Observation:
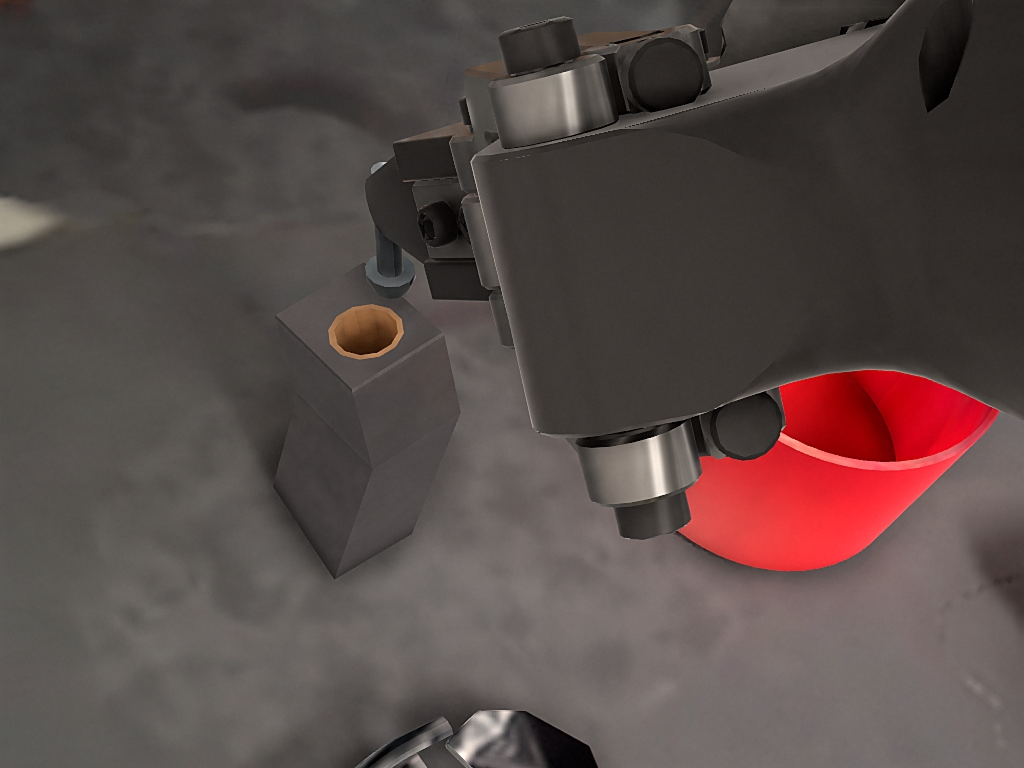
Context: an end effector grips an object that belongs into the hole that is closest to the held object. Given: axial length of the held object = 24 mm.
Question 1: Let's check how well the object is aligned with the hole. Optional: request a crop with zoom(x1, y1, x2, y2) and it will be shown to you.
zoom(260, 200, 460, 400)
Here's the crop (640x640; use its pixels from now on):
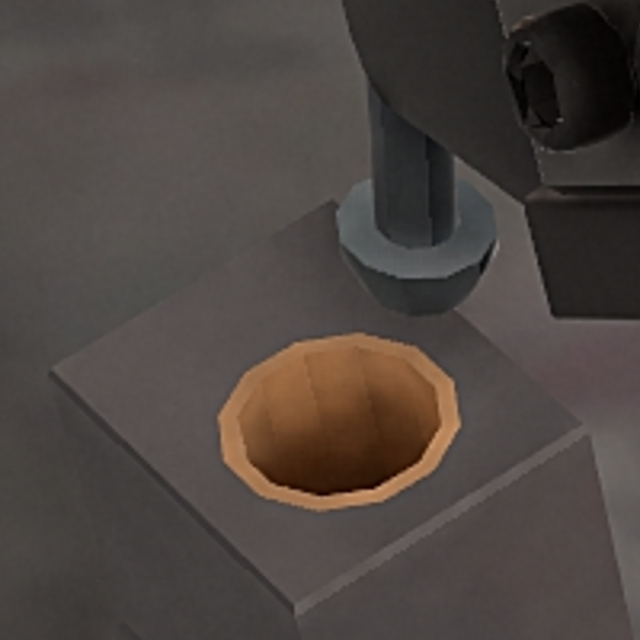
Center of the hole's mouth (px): [338, 420]
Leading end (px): [420, 283]
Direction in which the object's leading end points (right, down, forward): [0.00, 0.69, 0.73]
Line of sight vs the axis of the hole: 45 degrees
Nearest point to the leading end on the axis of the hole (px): [315, 330]
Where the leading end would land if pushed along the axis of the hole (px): [441, 374]
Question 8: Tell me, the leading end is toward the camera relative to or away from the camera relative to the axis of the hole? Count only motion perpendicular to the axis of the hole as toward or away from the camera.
Away
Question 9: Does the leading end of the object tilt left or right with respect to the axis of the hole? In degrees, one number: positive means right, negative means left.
-7
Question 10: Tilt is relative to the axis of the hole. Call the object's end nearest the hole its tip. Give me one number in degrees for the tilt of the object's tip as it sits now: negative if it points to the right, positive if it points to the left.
+7°
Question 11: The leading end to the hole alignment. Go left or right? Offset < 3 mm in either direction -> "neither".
Left
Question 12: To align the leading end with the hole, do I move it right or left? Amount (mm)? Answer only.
Left, 5.1 mm
